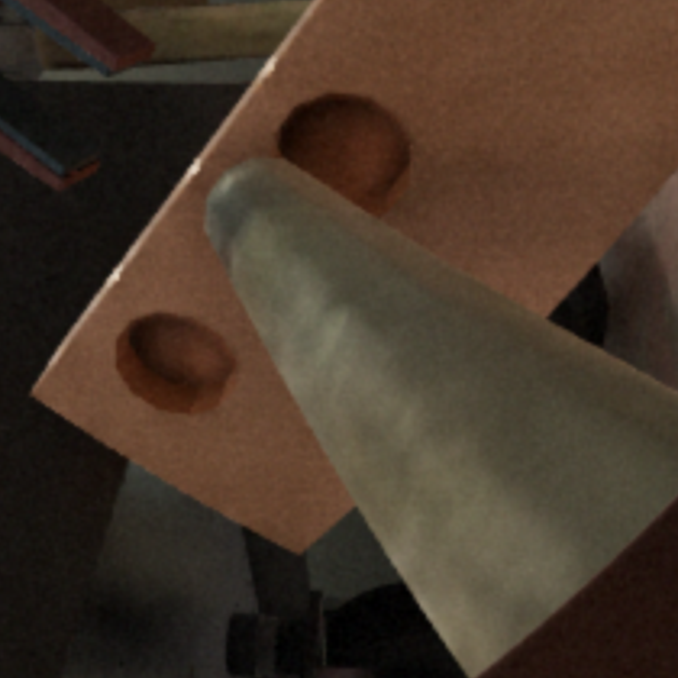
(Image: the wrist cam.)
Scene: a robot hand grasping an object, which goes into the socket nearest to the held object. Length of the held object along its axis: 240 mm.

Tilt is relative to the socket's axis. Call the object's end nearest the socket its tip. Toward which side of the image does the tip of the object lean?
Left

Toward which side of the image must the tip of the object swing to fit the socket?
Right

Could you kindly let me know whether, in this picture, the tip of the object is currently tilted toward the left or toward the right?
The tip is tilted toward the left.

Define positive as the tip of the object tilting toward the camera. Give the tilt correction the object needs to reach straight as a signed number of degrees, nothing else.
17

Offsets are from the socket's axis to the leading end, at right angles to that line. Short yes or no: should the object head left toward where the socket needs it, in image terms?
No

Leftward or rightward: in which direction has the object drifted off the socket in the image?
Leftward

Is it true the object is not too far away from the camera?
No

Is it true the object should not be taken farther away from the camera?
Yes

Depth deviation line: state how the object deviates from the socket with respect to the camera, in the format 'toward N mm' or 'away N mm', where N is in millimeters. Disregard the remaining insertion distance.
away 14.5 mm
